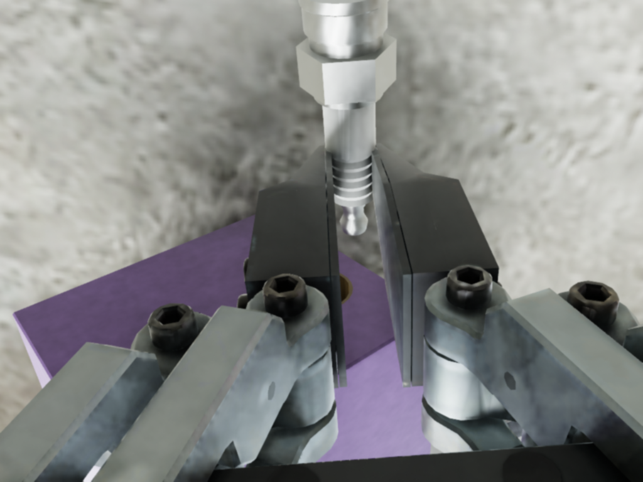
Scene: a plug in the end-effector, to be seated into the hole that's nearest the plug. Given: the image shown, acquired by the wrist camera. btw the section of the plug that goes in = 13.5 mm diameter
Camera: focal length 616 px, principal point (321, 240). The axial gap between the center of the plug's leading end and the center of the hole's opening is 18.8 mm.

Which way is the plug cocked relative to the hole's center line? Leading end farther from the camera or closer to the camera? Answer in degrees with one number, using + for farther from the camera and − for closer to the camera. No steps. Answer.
9
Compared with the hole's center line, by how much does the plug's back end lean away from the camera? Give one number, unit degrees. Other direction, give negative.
-9
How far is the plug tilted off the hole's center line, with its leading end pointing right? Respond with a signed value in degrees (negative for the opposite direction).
1
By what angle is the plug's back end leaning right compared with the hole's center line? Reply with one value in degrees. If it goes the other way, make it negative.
-1
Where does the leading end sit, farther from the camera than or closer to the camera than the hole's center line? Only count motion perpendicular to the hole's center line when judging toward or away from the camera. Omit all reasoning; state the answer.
closer
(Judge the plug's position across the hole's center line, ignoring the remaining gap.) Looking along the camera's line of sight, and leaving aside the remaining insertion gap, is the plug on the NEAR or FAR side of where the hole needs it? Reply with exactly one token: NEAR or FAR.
NEAR
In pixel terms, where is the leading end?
(354, 227)
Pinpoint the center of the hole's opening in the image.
(317, 289)
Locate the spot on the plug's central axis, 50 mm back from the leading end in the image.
(344, 10)
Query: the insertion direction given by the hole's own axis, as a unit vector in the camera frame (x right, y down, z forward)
[0.05, 0.85, 0.53]
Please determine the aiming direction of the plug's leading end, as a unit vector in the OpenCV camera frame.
[0.07, 0.76, 0.65]
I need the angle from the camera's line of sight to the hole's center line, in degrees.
54 deg
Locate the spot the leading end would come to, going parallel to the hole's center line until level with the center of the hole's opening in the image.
(356, 293)
